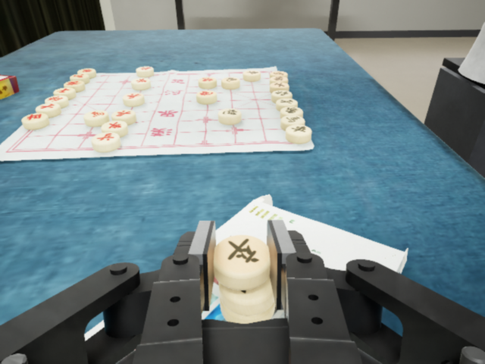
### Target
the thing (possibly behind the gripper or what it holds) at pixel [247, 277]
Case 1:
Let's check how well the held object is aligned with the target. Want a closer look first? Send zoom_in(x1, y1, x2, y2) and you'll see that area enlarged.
zoom_in(180, 210, 310, 340)
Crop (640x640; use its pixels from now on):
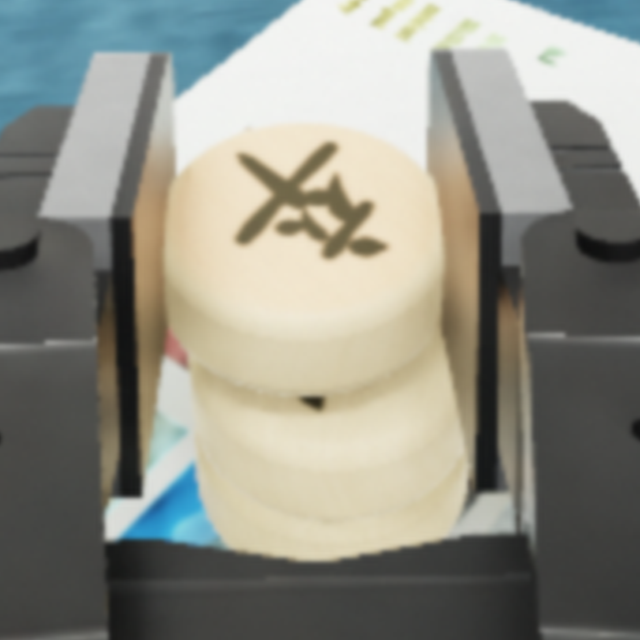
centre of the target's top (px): [333, 334]
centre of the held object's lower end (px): [303, 292]
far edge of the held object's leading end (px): [303, 193]
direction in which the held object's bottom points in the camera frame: [0.00, 0.85, 0.53]
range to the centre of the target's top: 16.0 cm
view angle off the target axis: 42°
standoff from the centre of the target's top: 0.002 m
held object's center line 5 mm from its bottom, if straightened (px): [303, 252]
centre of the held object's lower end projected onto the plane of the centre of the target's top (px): [303, 309]

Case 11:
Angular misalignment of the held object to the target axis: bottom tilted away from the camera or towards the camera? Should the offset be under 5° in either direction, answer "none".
none

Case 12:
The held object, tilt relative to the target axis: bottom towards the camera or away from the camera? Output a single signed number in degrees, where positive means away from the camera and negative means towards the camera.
-1

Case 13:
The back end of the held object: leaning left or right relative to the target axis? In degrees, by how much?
0°

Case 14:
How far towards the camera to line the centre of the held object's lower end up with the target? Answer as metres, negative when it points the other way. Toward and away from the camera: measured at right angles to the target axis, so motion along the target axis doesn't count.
0.003
